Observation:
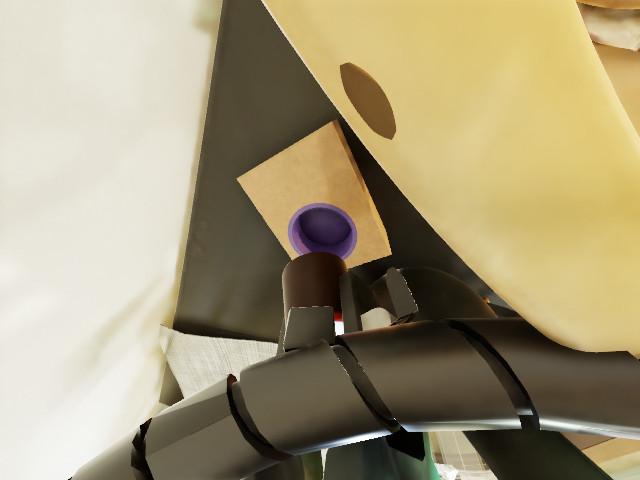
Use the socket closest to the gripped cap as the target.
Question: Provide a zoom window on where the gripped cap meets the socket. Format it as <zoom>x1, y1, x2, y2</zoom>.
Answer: <zoom>240, 190, 400, 350</zoom>
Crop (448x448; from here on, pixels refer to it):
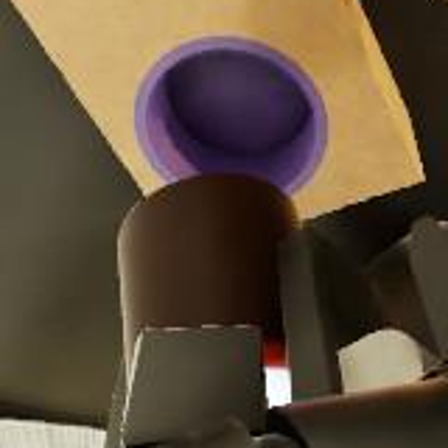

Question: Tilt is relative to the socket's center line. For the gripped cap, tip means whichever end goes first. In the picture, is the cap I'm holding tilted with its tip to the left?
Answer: Yes

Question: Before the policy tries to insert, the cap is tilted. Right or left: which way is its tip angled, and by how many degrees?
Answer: Left, 19 degrees

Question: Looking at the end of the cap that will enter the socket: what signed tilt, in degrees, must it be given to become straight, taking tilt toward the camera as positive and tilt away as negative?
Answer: -7°

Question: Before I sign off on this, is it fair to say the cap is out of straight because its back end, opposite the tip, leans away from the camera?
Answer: Yes

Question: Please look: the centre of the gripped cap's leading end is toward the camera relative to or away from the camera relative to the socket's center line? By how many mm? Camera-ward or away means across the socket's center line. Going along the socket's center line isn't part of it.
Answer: away, 7 mm

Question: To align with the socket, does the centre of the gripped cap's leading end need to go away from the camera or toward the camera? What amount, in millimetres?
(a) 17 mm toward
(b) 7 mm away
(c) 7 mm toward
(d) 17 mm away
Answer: c

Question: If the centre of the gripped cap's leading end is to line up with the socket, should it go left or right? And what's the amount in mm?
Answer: left, 2 mm

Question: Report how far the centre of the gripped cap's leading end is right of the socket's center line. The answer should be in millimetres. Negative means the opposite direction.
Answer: 2
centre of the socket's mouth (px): (229, 130)
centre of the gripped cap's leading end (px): (210, 237)
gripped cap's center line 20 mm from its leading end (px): (226, 319)
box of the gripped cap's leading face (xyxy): [118, 171, 298, 292]
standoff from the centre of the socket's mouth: 33 mm
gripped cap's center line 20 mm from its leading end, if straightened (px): (192, 306)
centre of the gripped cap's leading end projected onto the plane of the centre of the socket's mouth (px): (231, 155)
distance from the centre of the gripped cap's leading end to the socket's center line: 7 mm
